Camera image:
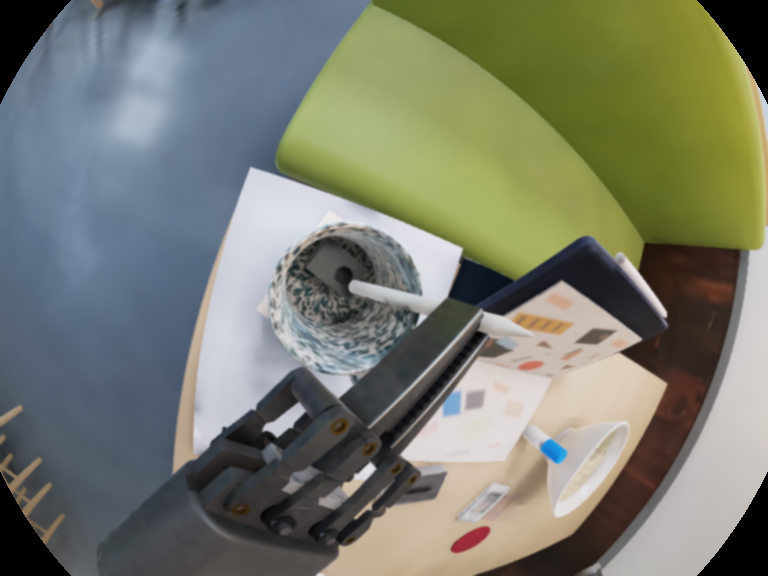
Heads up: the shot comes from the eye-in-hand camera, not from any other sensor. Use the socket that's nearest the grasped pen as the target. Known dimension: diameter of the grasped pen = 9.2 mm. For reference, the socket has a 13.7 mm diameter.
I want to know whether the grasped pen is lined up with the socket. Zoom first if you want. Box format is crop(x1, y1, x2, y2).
crop(300, 230, 400, 330)
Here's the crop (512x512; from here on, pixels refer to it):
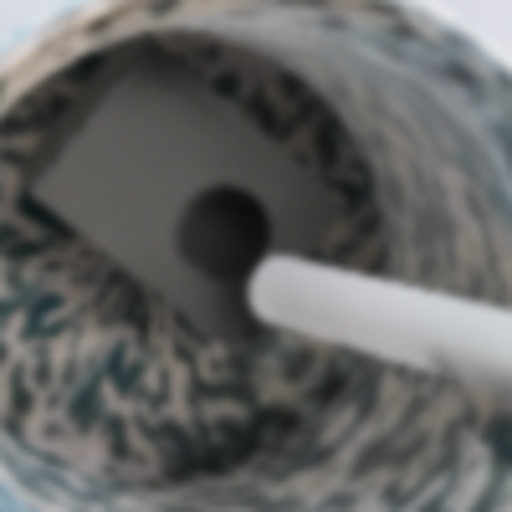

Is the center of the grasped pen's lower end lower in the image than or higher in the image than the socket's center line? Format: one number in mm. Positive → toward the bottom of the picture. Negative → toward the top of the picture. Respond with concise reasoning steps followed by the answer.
Leading end at x=269, y=286, socket at x=223, y=233
Gap along the axis ≈ 7.0 mm
Pushed straight in, it lands at x=259, y=277
Its miss has a component of 46.0 px toward the bottom of the picture
Scale that way ≈ 6.99 px/mm
Offset = 46.0 / 6.99 = 6.6 mm
Final answer: +6.6

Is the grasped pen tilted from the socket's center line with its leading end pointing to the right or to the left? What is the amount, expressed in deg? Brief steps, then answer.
Leading end at x=269, y=286
30 mm back along its center line: x=405, y=324
If it were straight, that would be at x=320, y=331
The difference has a component of 90.4 px to the right
At about 8.05 px/mm, that's 90.4 / 8.05 = 11.2 mm
Its tail end leans asin(11.2 / 30) = 22° that way, so its leading end points to the left
Final answer: Left, 22°

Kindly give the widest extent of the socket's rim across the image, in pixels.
97 px

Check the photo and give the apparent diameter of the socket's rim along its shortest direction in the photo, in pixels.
93 px

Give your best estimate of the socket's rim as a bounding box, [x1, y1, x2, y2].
[176, 186, 270, 280]

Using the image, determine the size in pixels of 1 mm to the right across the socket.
7.0

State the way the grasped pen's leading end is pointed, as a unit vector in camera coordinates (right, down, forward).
[-0.64, -0.16, 0.75]

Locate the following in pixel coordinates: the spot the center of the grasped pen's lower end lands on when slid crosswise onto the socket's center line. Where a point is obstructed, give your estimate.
x=232, y=241
